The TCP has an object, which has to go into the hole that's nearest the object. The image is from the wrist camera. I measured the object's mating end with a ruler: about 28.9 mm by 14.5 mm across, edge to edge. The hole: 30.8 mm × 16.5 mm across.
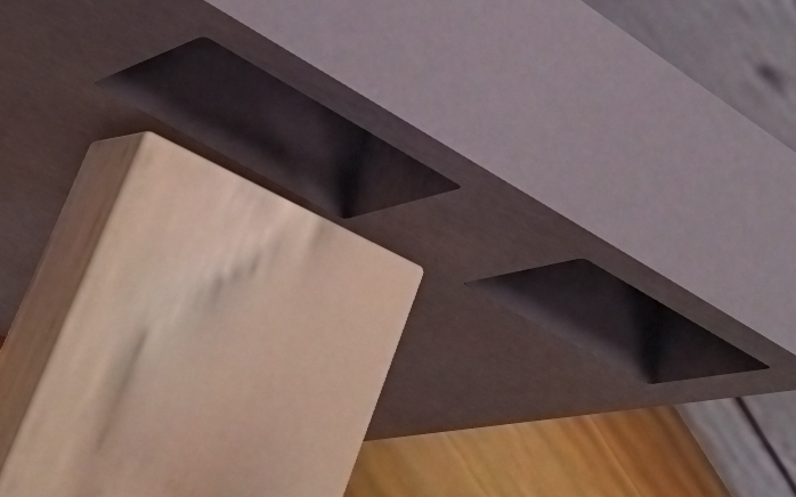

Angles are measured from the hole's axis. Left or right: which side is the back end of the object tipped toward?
Left
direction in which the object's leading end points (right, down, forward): [0.36, -0.89, 0.29]
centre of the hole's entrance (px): [280, 136]
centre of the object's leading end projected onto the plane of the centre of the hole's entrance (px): [271, 143]
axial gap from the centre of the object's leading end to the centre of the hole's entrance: 6.0 mm
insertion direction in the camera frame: [0.19, -0.86, 0.47]
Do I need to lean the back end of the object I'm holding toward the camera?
Yes.
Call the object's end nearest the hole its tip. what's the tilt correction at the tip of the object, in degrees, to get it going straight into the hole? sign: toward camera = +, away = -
-11°
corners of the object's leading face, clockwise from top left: [90, 139], [148, 127], [428, 267], [351, 266]
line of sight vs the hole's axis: 65°
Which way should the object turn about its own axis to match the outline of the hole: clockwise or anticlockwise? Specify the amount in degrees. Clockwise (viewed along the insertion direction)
clockwise, 10°
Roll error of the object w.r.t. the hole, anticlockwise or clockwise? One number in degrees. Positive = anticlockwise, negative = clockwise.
+10
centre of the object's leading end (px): [258, 202]
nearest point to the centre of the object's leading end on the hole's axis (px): [266, 196]
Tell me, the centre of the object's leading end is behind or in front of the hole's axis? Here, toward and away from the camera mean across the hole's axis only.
behind
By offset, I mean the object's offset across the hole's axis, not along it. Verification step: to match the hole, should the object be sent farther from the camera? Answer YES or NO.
NO
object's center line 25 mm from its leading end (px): [150, 472]
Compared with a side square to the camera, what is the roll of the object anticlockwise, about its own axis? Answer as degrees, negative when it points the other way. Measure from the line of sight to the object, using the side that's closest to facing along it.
-22
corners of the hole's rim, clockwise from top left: [91, 83], [204, 35], [463, 187], [343, 219]
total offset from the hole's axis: 2.0 mm
